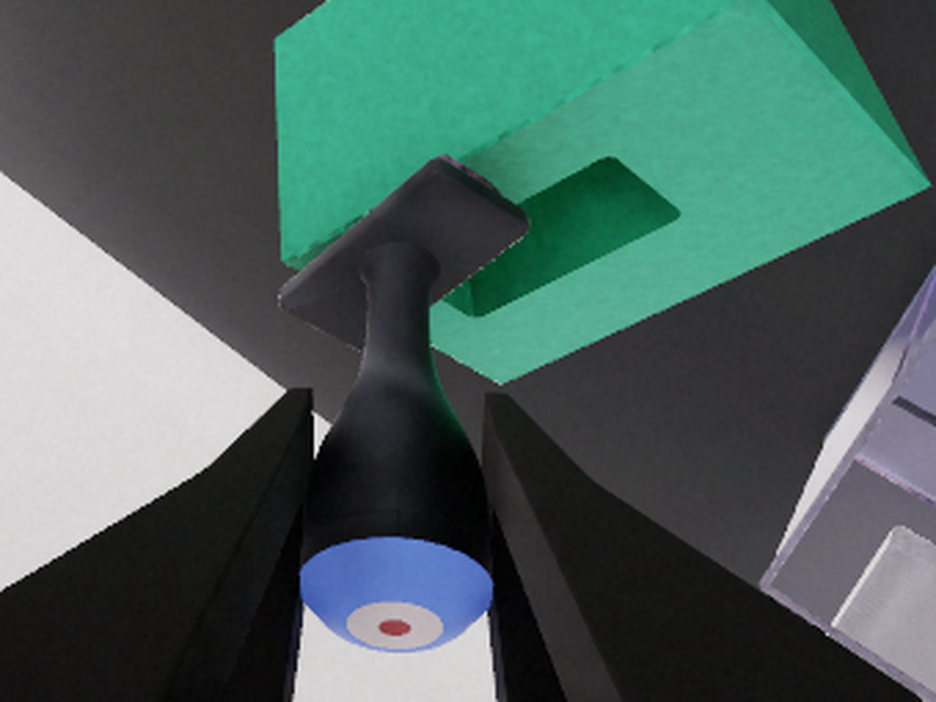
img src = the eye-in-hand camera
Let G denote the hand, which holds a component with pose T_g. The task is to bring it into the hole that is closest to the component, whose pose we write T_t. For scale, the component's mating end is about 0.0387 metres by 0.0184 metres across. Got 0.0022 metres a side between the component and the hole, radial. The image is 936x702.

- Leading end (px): (399, 227)
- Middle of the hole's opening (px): (537, 243)
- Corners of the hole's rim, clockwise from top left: (393, 271), (610, 153), (685, 215), (474, 320)
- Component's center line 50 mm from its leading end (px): (395, 538)
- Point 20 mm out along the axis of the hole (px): (561, 353)
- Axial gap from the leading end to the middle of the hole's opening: 3.9 mm
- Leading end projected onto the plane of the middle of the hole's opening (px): (397, 207)
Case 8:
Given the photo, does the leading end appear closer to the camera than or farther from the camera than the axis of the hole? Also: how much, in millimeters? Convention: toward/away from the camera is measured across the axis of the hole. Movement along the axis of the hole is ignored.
Closer, 16.1 mm
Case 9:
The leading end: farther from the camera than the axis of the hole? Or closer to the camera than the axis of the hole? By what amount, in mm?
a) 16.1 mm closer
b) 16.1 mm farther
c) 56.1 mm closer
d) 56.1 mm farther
a
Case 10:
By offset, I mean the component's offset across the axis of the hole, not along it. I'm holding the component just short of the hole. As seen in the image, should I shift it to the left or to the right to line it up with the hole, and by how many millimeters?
To the right, 21.1 mm
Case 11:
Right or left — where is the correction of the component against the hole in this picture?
Right
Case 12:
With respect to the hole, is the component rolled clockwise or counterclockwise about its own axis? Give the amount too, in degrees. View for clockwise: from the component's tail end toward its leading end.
Counterclockwise, 11°
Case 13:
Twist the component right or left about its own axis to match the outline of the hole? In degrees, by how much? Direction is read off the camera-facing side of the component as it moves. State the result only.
Right, 11°
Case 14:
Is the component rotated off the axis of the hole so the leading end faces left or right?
Right
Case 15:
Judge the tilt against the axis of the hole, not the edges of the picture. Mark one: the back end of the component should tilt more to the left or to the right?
right
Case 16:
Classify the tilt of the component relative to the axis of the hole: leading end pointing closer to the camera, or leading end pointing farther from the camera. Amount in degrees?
Farther, 9°
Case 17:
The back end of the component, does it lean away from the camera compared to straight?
No
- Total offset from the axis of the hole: 26.5 mm
